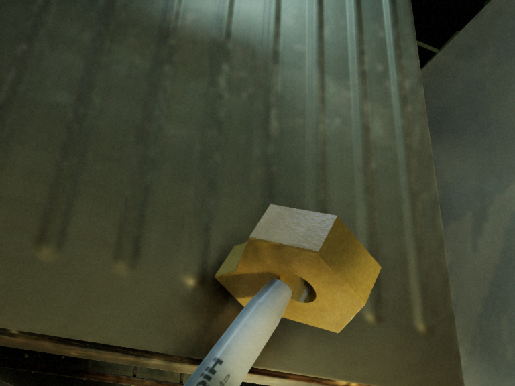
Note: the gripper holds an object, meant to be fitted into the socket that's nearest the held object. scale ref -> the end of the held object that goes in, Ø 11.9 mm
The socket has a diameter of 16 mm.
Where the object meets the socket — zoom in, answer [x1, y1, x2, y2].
[180, 210, 350, 380]
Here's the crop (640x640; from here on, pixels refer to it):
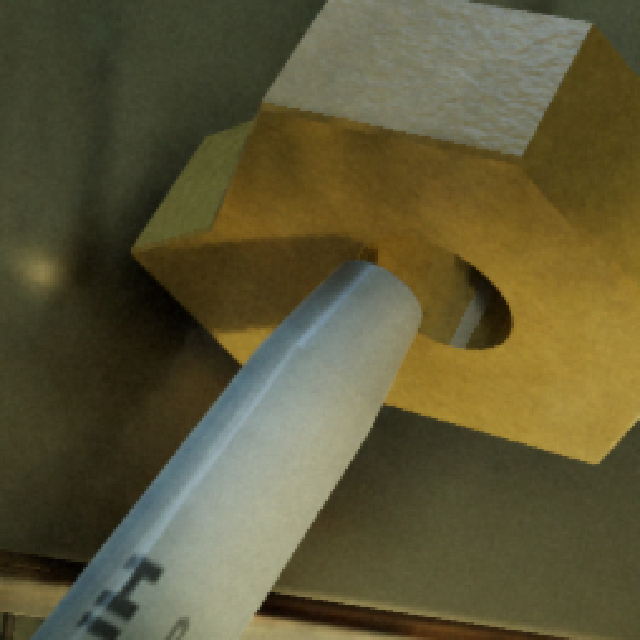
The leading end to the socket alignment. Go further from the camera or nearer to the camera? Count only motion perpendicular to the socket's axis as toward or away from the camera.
Further
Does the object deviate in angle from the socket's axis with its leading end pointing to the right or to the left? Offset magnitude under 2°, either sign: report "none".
Right
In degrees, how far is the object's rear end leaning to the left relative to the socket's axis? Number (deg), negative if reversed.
+5
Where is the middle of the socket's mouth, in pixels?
(434, 293)
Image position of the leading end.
(380, 293)
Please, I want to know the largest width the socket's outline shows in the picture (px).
171 px
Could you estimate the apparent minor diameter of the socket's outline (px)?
86 px
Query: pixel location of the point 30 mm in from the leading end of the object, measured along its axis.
(200, 549)
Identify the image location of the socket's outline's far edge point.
(413, 330)
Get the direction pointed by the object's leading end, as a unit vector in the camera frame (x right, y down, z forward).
[0.53, -0.62, 0.58]
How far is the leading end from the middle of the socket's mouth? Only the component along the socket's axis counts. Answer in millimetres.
4 mm
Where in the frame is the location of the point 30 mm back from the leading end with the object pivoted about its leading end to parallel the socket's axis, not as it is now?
(227, 565)
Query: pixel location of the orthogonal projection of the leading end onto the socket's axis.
(416, 326)
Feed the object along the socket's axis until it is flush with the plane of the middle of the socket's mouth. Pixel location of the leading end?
(398, 261)
